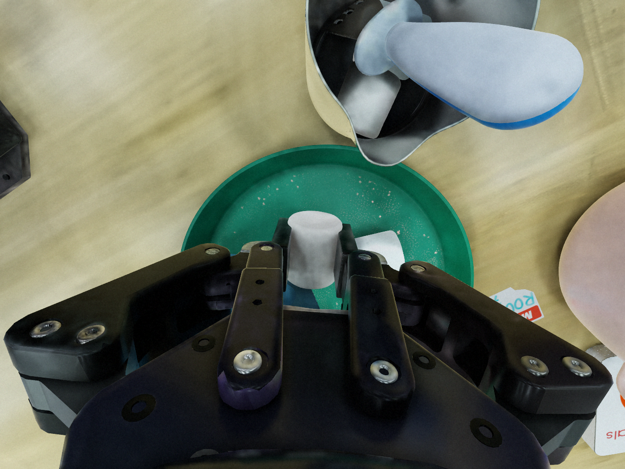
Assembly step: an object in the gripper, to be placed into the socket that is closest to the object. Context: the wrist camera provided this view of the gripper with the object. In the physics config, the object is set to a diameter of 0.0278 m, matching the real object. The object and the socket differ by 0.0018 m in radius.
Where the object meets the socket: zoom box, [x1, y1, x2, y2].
[170, 160, 410, 400]
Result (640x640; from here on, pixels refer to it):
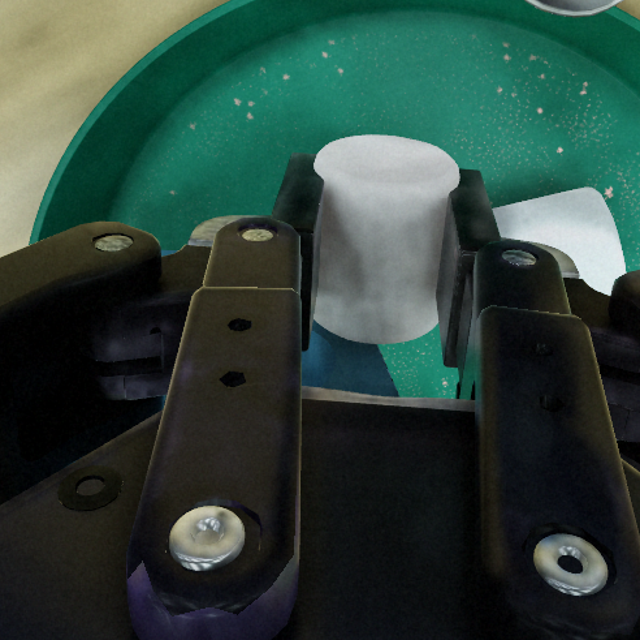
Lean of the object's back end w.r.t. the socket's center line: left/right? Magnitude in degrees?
1° left
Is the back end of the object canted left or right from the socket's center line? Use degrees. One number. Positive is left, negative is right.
+1
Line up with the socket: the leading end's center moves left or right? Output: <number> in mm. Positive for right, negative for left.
-22.8
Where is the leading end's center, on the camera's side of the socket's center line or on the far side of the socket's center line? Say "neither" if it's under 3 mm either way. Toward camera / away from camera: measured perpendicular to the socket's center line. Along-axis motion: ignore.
far side
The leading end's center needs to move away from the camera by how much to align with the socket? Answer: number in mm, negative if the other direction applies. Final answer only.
-14.6
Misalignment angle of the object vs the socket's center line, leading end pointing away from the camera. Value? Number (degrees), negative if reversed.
+7
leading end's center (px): (373,307)
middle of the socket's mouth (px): (250,356)
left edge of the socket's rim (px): (162,351)
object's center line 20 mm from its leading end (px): (382,218)
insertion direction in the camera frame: [-0.09, 0.95, 0.31]
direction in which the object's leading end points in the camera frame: [-0.08, 0.90, 0.42]
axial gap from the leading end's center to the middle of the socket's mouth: 4.3 mm
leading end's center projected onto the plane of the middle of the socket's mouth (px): (371,326)
